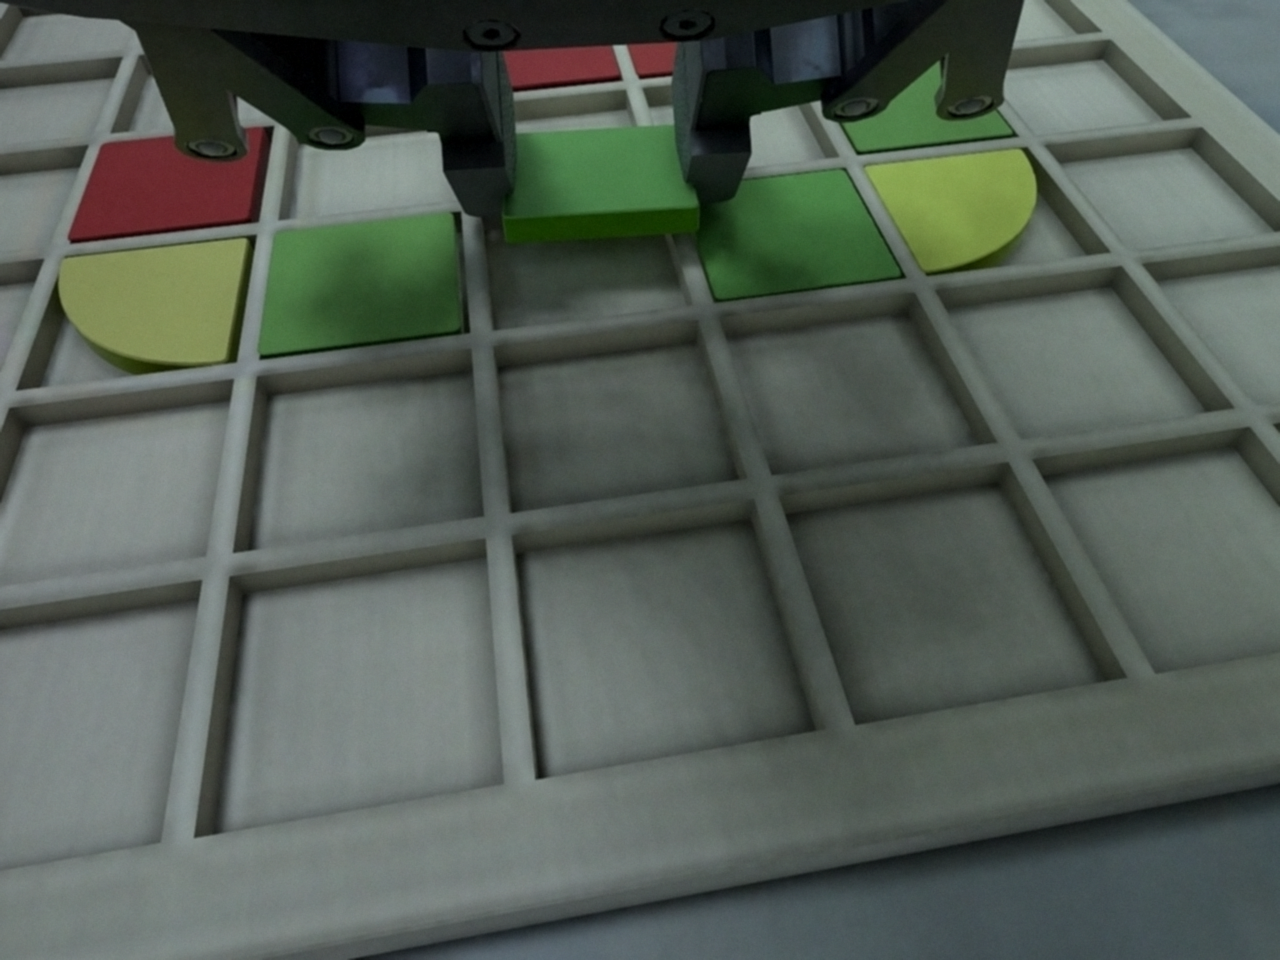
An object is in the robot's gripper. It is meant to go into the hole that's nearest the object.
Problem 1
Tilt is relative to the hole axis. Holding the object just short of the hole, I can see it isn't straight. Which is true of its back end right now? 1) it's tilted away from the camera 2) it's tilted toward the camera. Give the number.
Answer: 1
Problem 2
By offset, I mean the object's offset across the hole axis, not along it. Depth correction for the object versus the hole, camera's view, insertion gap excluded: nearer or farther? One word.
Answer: nearer
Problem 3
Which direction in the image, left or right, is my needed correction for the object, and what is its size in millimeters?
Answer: Left, 3.3 mm
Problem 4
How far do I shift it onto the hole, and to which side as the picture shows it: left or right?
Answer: 3.3 mm to the left
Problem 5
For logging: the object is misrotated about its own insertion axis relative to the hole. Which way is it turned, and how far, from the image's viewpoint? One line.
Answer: clockwise 5 degrees
